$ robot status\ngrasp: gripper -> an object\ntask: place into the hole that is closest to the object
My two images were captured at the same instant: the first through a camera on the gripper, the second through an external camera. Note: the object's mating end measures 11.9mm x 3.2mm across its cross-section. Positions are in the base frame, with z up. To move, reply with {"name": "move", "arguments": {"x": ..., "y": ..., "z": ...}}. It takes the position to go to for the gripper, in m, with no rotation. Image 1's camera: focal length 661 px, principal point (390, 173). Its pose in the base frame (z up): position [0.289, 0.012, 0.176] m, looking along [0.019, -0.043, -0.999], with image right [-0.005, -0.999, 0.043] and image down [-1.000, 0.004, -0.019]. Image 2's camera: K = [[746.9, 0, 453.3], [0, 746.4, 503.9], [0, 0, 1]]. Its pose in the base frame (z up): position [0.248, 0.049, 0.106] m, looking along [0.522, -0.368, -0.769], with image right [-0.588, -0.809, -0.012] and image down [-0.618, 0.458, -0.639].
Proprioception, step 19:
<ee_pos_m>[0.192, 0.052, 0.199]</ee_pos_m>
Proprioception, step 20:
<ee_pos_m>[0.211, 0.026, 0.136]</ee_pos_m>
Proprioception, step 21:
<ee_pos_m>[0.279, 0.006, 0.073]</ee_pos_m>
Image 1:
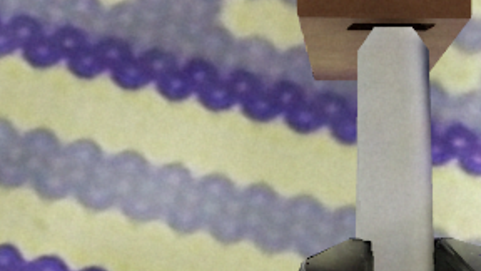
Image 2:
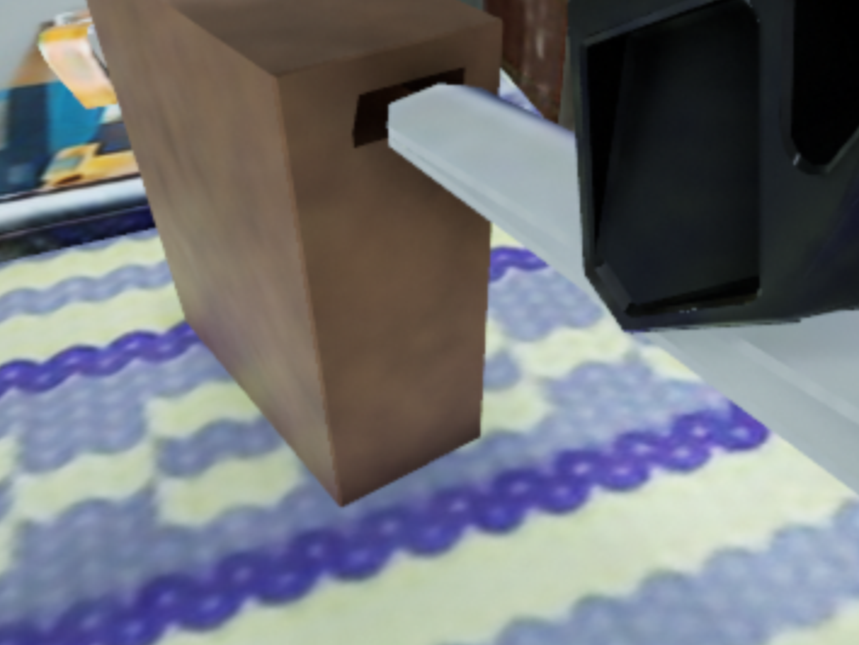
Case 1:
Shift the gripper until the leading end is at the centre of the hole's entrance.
{"name": "move", "arguments": {"x": 0.279, "y": 0.006, "z": 0.073}}

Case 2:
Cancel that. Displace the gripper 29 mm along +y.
{"name": "move", "arguments": {"x": 0.279, "y": 0.035, "z": 0.073}}
